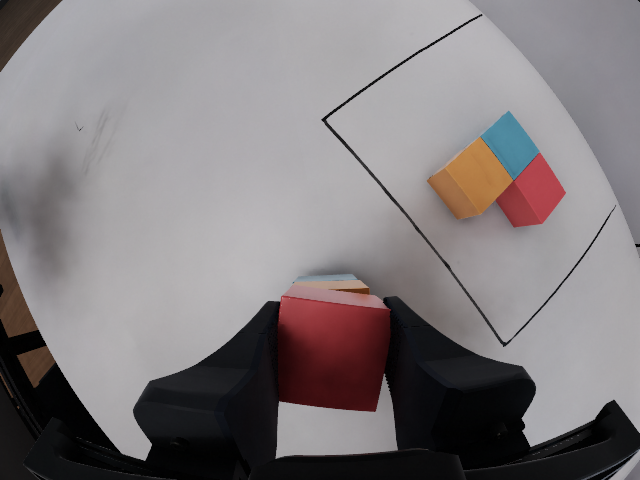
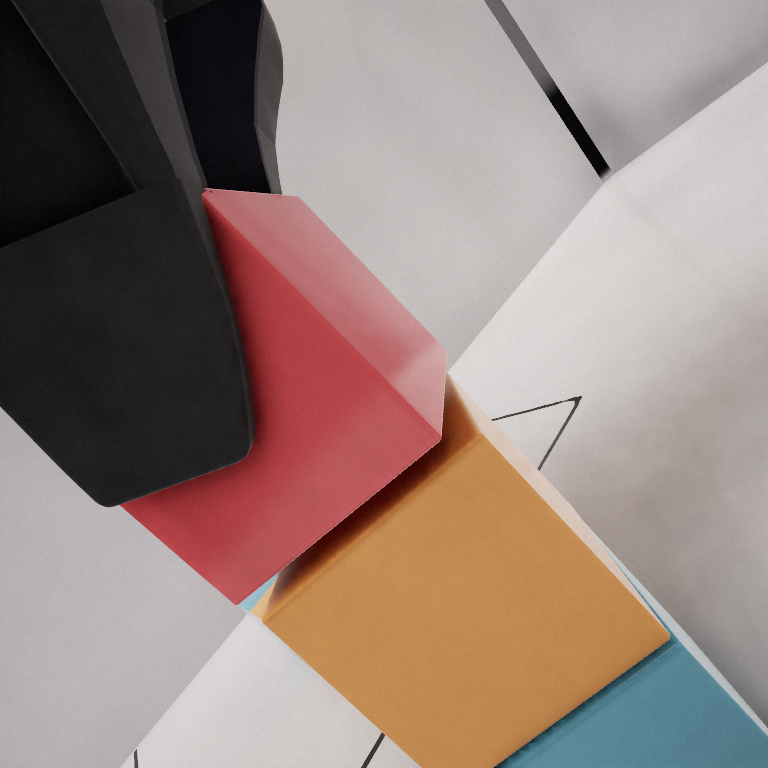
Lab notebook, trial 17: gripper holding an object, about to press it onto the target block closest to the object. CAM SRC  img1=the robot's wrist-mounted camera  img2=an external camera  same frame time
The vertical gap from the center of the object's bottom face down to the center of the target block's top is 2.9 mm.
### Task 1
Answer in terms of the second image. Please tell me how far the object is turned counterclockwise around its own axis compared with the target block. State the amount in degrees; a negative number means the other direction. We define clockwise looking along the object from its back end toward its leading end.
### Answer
-10

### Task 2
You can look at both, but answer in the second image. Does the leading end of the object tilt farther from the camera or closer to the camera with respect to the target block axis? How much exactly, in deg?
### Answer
closer, 1 deg

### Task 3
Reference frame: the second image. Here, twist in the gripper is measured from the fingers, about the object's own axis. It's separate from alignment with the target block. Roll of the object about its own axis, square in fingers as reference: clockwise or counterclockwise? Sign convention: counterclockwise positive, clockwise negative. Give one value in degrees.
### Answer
-9

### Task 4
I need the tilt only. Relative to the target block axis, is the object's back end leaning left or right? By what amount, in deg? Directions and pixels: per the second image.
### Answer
left, 1 deg
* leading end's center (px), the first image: (328, 331)
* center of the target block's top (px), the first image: (329, 329)
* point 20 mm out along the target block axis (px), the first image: (329, 342)
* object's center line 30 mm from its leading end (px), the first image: (330, 350)
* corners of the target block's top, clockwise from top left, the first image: (285, 289), (370, 287), (370, 365), (289, 368)
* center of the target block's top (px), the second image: (369, 473)
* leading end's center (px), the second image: (357, 462)
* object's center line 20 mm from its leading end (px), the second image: (270, 377)
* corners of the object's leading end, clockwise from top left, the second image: (310, 474), (449, 352), (443, 440), (235, 609)
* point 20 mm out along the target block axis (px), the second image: (284, 388)
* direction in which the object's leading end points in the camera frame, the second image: [0.70, 0.70, 0.14]
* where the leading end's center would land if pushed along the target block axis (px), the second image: (369, 474)
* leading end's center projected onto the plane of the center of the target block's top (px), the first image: (328, 329)

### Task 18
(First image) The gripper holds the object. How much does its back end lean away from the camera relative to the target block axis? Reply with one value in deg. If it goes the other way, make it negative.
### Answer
-1
